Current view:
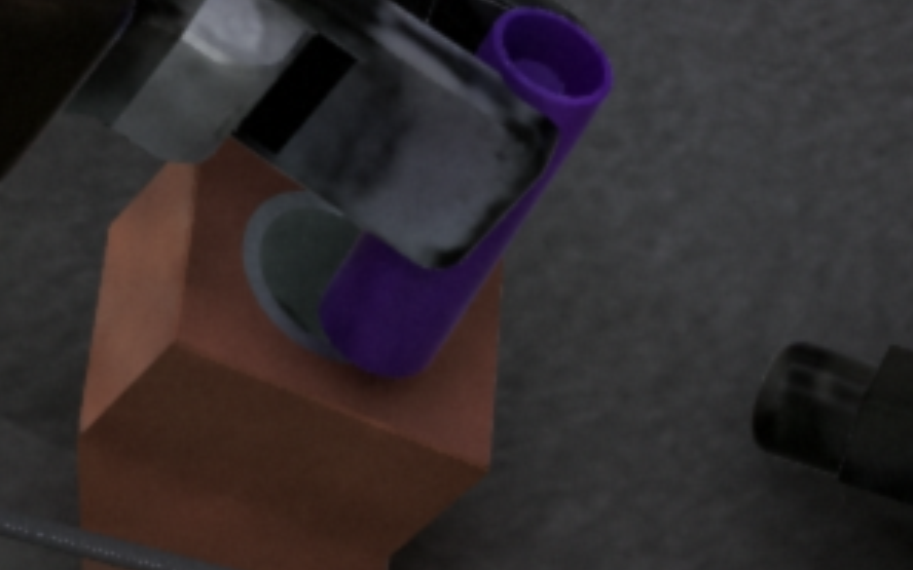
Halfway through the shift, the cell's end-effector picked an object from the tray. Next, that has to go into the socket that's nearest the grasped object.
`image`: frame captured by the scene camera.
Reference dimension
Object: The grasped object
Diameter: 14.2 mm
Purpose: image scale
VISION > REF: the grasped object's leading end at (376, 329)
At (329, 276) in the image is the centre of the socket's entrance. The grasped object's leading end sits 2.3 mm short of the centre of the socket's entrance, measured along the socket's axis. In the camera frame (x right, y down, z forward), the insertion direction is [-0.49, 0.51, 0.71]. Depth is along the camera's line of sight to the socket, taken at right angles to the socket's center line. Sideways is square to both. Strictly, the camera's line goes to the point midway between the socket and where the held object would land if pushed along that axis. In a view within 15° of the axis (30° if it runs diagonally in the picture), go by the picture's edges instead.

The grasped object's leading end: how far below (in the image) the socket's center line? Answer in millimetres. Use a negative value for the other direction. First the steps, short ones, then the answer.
Leading end at (376, 329), socket at (329, 276)
Gap along the axis ≈ 2.3 mm
Pushed straight in, it lands at (365, 338)
Its miss has a component of 70.3 px toward the bottom of the picture
Scale that way ≈ 9.0 px/mm
Offset = 70.3 / 9.0 = 7.8 mm
Answer: +7.8
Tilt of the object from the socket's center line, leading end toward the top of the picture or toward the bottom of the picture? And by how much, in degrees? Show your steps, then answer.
Leading end at (376, 329)
30 mm back along its center line: (492, 148)
If it were straight, that would be at (521, 192)
The difference has a component of 51.1 px toward the top of the picture
At about 9.53 px/mm, that's 51.1 / 9.53 = 5.4 mm
Its rear end leans asin(5.4 / 30) = 10° that way, so its leading end points toward the bottom of the picture
Answer: down, 10°
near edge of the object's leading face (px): (344, 358)
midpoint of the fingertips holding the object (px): (515, 149)
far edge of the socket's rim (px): (370, 238)
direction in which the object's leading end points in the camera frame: [-0.39, 0.66, 0.64]
